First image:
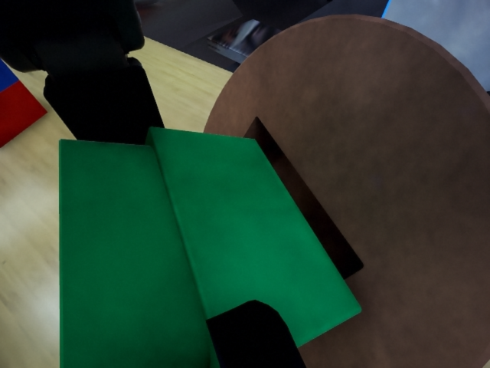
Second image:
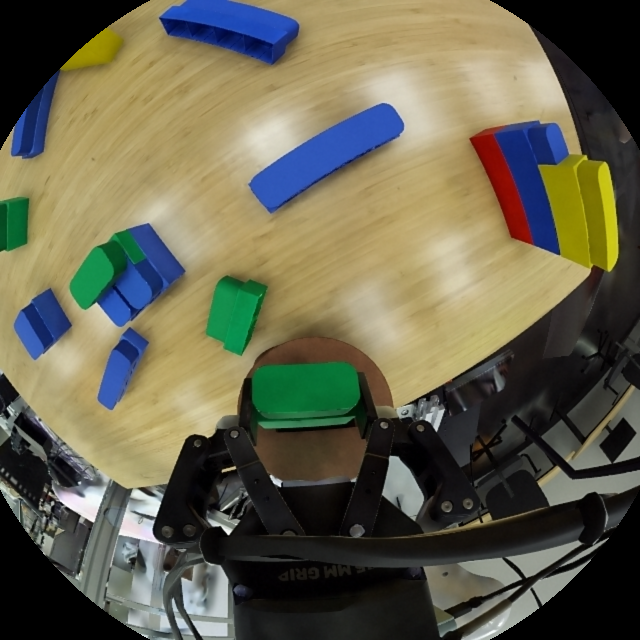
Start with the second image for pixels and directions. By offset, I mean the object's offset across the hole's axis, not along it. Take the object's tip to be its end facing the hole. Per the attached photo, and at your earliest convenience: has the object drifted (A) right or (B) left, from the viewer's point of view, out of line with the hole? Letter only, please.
B

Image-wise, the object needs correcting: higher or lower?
Lower

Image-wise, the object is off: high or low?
High

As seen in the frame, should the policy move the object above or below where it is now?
Below

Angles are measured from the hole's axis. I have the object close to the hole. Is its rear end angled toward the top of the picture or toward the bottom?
Top

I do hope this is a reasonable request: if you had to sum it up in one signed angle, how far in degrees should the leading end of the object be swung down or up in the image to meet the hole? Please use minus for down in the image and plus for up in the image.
+3°

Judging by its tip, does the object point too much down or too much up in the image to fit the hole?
down
